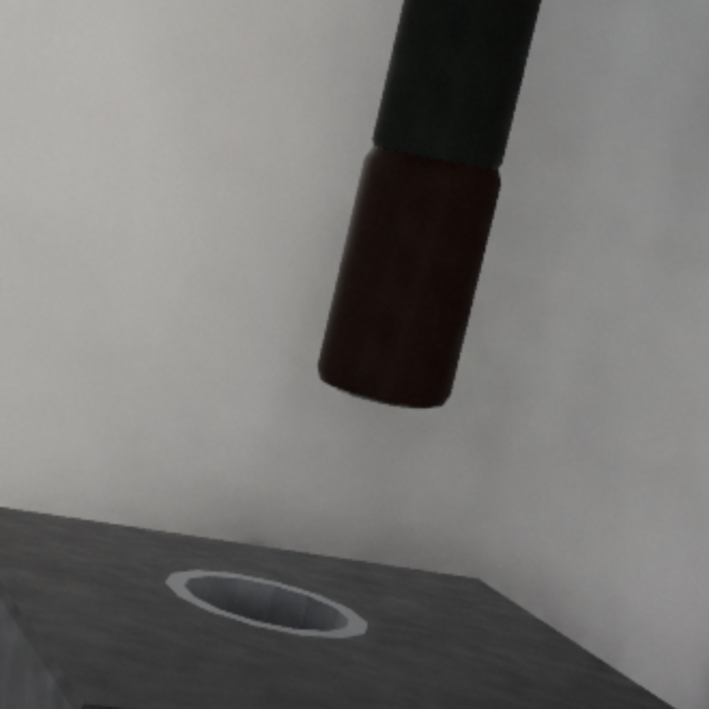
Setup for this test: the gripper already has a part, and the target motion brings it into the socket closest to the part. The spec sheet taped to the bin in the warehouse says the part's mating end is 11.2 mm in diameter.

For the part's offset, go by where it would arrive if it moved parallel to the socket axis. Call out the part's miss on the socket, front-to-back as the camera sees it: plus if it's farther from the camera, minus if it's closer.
+8.5 mm
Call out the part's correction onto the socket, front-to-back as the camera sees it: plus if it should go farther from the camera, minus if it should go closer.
-8.5 mm
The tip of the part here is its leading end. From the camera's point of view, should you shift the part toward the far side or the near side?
The near side
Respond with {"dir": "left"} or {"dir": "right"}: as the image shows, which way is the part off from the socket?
{"dir": "right"}
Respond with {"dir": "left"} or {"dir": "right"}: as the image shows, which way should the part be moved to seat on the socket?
{"dir": "left"}
